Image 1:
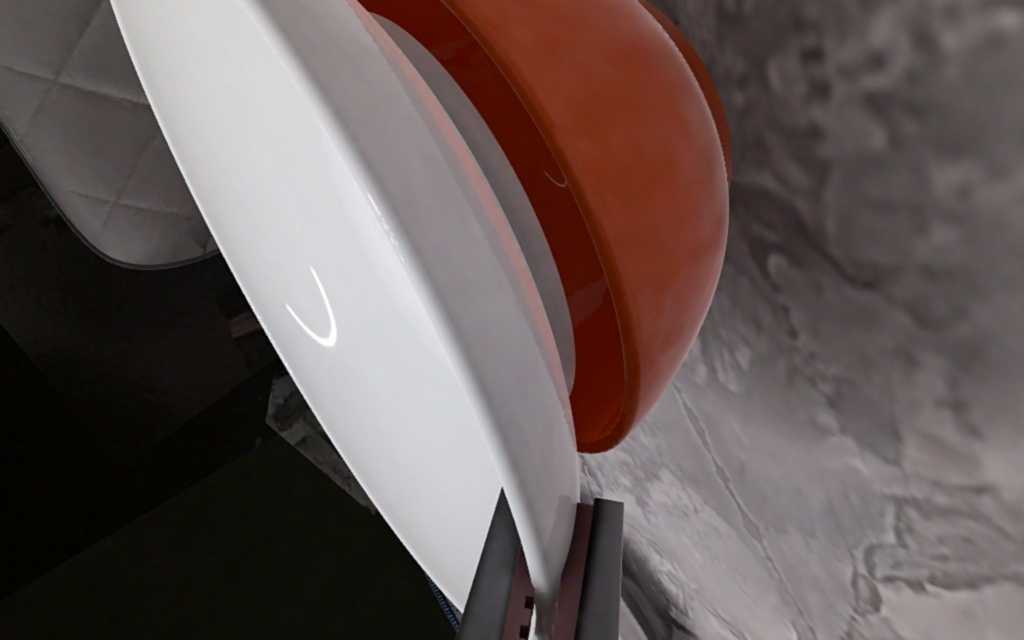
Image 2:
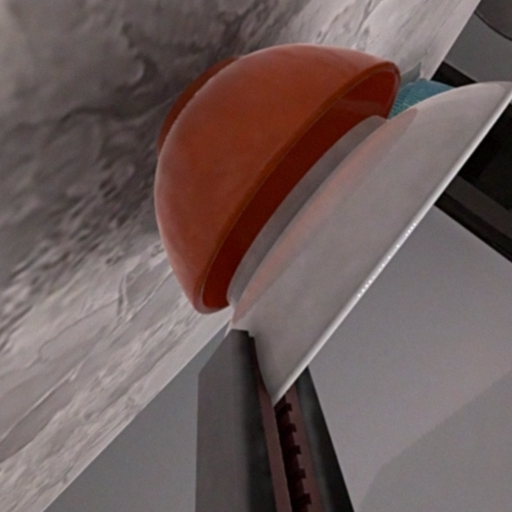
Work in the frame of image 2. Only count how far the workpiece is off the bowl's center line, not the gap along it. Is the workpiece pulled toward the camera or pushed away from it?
pulled
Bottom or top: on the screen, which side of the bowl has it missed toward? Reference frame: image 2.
bottom
